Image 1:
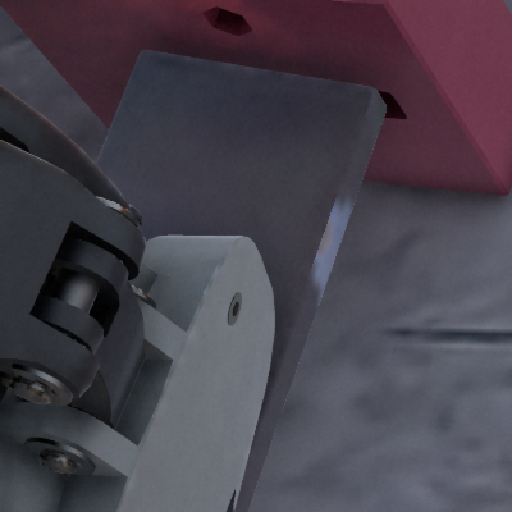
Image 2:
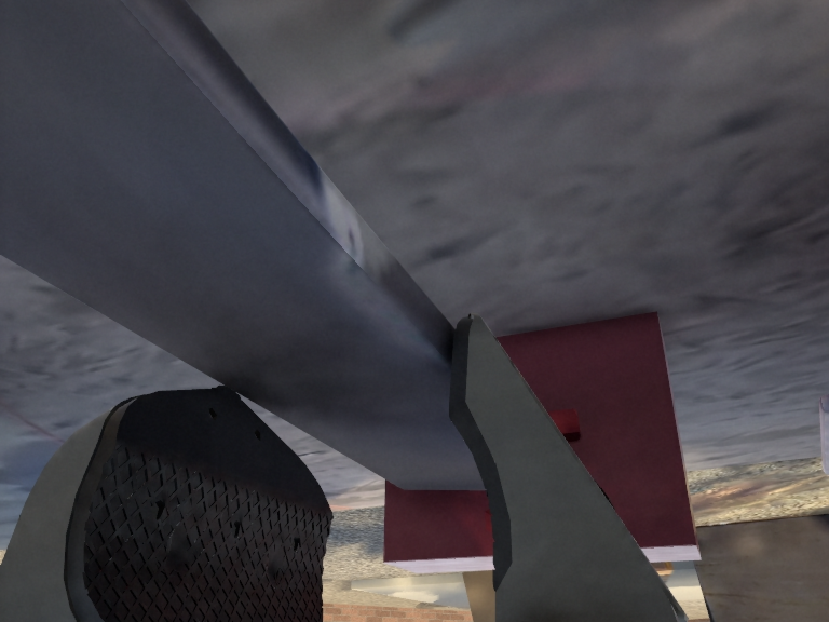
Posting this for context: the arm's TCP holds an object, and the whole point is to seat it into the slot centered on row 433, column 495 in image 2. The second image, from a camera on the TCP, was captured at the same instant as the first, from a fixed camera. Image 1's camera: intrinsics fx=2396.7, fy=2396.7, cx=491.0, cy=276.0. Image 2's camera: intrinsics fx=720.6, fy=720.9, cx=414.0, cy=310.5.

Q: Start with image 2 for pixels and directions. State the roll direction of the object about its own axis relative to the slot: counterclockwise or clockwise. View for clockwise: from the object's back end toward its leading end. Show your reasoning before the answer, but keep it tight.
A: Across its leading end, its midline runs from [480, 491] to [482, 463]
Matched to the slot, that would run from [482, 491] to [481, 463]
So it's rolled about 5° clockwise
So: Clockwise
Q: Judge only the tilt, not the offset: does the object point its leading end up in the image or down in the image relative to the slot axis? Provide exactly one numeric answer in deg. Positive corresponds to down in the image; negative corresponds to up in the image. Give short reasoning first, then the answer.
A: Leading end at [481, 477]
50 mm back along its center line: [405, 414]
If it were straight, that would be at [403, 417]
The difference has a component of 2.1 px up in the image
At about 5.02 px/mm, that's 2.1 / 5.02 = 0.4 mm
Its back end leans asin(0.4 / 50) = 0° that way
So: 0
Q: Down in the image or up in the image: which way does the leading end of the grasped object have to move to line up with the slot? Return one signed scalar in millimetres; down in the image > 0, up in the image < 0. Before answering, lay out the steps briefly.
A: Leading end at [481, 477], slot at [495, 433]
Gap along the axis ≈ 3.0 mm
Pushed straight in, it lands at [485, 480]
Its miss has a component of 45.6 px down in the image
Scale that way ≈ 3.87 px/mm
Offset = 45.6 / 3.87 = 11.8 mm
So: -11.8
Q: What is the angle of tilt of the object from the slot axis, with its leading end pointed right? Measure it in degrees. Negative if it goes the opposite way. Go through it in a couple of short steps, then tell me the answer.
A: Leading end at [481, 477]
50 mm back along its center line: [405, 414]
If it were straight, that would be at [403, 417]
The difference has a component of 2.1 px right
At about 4.88 px/mm, that's 2.1 / 4.88 = 0.4 mm
Its back end leans asin(0.4 / 50) = 0° that way
So: 0
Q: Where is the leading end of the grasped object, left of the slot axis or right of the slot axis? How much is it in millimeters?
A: 3.3 mm left
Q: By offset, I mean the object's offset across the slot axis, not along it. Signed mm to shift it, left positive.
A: -3.3 mm
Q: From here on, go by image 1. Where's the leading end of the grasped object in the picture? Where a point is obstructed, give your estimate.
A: [264, 73]
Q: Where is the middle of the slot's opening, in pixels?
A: [281, 95]
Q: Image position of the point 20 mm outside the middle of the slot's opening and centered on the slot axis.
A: [242, 202]
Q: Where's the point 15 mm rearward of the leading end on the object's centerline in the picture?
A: [232, 156]
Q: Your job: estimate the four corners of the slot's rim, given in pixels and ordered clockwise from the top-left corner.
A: [157, 71], [390, 92], [409, 119], [179, 97]
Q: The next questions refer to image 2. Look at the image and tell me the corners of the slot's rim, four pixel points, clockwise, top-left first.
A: [417, 427], [577, 407], [581, 440], [417, 457]
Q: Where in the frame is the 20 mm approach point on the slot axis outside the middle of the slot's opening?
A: [471, 409]
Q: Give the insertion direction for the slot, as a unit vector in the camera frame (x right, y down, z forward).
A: [0.37, 0.42, 0.83]
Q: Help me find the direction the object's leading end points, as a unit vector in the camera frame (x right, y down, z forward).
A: [0.37, 0.43, 0.83]
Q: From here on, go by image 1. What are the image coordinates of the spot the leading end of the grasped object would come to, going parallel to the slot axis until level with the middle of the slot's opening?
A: [270, 57]
